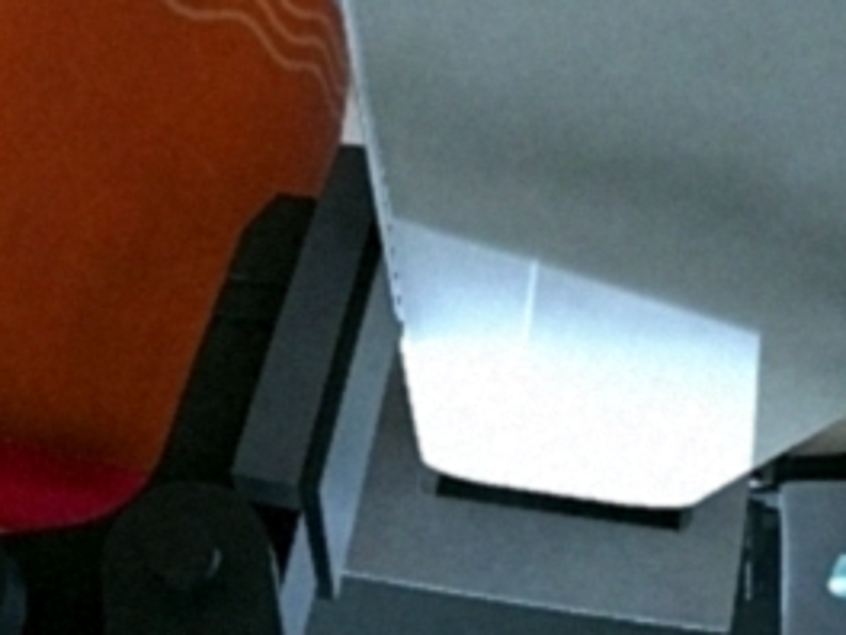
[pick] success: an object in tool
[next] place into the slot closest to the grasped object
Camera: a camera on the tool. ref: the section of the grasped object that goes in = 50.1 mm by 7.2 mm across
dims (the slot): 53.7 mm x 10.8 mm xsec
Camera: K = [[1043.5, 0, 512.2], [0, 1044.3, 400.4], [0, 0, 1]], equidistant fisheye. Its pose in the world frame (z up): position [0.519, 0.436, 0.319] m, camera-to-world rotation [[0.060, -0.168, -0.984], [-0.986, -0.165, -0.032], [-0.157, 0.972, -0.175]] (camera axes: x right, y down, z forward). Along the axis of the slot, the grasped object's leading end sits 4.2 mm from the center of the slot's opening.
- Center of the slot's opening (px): (555, 485)
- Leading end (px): (557, 474)
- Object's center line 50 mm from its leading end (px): (590, 421)
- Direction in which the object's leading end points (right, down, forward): [-0.05, 0.22, 0.97]
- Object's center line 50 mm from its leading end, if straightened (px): (549, 432)
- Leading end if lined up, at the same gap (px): (555, 483)
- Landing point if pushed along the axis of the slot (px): (558, 476)
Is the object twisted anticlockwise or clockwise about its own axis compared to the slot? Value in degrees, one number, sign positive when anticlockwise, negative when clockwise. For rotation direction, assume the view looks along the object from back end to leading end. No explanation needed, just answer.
1
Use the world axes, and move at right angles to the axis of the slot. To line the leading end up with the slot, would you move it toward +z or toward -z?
+z
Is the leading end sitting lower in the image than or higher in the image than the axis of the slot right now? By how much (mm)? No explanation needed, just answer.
Higher, 1.6 mm
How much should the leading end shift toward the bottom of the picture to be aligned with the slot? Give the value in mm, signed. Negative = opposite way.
1.6
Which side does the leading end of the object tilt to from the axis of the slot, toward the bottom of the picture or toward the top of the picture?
Down
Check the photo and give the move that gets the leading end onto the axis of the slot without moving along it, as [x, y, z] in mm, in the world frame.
[0.0, 0.3, 1.7]
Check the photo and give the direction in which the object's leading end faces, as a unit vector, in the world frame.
[-1.00, -0.02, 0.05]
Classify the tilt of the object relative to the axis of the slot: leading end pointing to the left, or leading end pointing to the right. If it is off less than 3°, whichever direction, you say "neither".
Left
